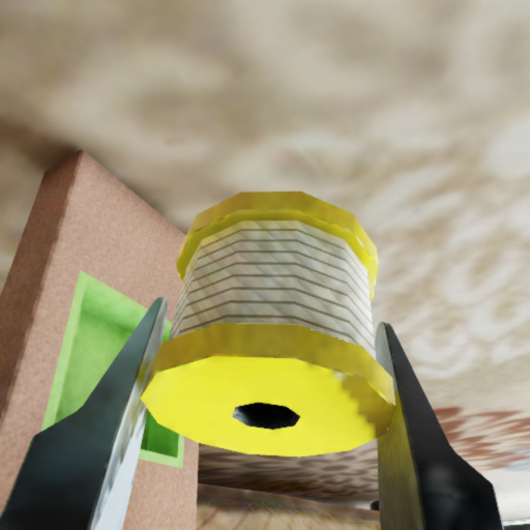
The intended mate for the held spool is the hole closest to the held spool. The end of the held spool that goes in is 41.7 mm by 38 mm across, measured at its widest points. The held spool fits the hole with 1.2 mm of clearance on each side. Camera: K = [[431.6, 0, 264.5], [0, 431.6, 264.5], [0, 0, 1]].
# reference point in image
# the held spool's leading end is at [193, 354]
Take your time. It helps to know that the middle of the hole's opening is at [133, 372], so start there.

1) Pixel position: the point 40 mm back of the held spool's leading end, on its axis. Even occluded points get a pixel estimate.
[343, 308]
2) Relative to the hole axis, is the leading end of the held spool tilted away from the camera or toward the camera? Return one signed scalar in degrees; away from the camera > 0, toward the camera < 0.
5
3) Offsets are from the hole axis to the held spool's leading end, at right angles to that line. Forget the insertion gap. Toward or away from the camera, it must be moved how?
Away from the camera
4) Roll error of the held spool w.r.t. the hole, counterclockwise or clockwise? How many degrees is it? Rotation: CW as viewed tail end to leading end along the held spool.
Clockwise, 8 deg
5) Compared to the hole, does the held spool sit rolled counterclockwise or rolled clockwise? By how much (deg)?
Clockwise, 8 deg
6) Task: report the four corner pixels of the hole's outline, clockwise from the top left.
[86, 281], [185, 337], [177, 458], [53, 427]
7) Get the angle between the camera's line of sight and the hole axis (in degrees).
47 deg
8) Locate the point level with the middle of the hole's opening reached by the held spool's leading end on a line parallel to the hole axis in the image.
[102, 382]
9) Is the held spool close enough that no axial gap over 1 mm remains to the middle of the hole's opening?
No
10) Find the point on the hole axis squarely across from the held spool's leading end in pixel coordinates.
[219, 345]
